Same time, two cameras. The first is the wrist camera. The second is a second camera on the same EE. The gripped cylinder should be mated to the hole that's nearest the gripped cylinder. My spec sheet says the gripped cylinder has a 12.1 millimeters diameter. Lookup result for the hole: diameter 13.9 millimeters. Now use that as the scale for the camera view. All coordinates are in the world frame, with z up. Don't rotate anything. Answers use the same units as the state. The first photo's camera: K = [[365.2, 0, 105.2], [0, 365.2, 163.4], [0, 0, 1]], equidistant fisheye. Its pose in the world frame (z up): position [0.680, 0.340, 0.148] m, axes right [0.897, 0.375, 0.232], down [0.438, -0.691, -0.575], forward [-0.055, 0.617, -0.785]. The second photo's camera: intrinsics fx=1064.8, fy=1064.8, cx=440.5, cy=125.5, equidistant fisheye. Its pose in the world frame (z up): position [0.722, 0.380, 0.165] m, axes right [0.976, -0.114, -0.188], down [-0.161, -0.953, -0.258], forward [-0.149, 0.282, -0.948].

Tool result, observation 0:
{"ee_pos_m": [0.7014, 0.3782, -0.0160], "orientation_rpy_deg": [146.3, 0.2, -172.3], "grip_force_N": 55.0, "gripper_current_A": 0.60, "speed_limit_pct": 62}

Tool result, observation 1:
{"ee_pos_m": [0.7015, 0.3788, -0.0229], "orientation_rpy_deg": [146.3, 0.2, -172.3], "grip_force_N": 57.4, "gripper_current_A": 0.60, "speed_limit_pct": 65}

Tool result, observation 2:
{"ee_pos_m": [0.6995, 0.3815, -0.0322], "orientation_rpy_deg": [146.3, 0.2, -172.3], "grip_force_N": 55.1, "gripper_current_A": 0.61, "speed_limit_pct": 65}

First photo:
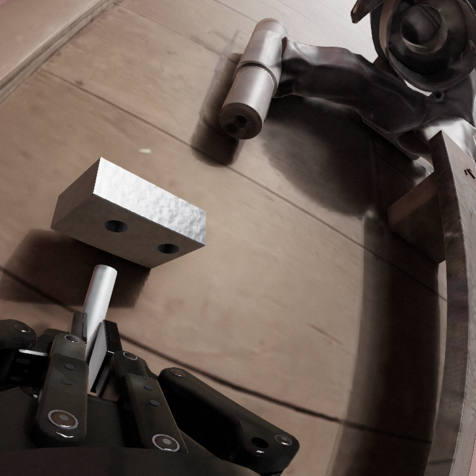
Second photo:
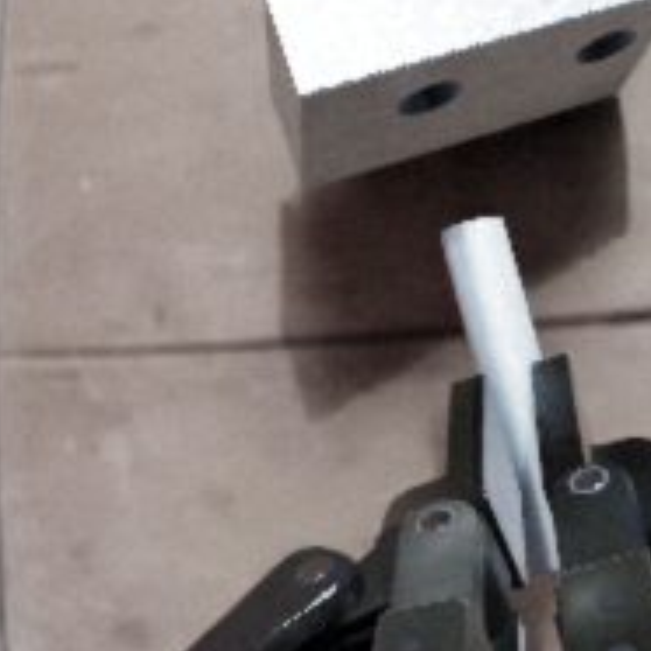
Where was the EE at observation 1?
[0.7015, 0.3788, -0.0229]
